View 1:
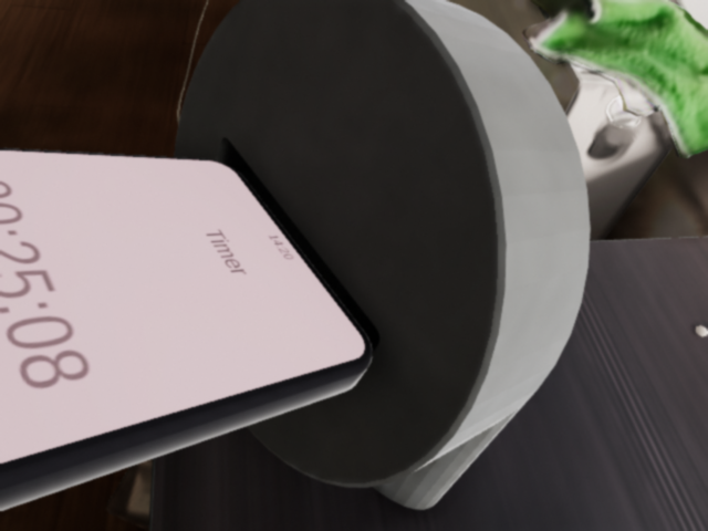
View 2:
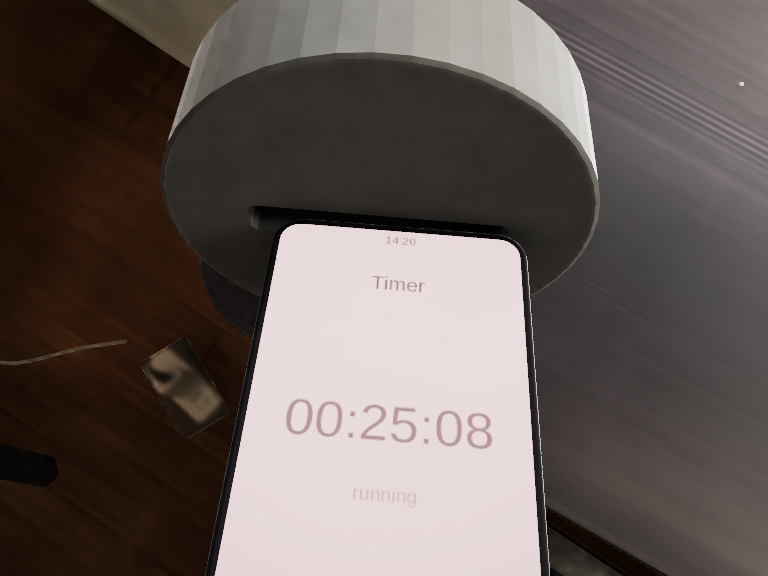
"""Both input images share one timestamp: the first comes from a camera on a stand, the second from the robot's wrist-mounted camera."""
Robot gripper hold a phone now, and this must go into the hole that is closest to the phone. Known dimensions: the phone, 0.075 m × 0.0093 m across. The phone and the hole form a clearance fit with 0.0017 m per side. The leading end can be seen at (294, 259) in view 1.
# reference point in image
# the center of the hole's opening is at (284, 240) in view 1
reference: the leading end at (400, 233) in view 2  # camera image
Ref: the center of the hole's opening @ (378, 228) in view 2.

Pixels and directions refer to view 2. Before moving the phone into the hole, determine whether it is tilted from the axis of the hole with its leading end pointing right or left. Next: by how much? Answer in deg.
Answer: 0 deg
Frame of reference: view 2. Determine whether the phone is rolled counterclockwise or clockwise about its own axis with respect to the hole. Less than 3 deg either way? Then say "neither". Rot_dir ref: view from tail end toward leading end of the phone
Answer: neither
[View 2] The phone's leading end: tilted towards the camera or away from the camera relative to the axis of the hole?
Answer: away
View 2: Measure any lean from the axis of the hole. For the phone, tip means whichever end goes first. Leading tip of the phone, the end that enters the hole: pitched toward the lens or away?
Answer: Away
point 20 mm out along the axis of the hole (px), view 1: (216, 248)
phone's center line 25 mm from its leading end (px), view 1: (206, 268)
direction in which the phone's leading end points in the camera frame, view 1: [0.70, -0.09, 0.71]
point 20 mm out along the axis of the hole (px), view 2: (373, 284)
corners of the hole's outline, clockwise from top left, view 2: (247, 204), (510, 226), (501, 250), (252, 229)
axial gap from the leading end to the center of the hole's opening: 1.4 mm
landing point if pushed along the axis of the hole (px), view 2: (400, 230)
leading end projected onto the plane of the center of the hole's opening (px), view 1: (298, 258)
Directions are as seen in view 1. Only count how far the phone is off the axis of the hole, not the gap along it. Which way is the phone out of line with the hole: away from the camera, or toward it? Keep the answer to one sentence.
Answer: It is out of line toward the camera.
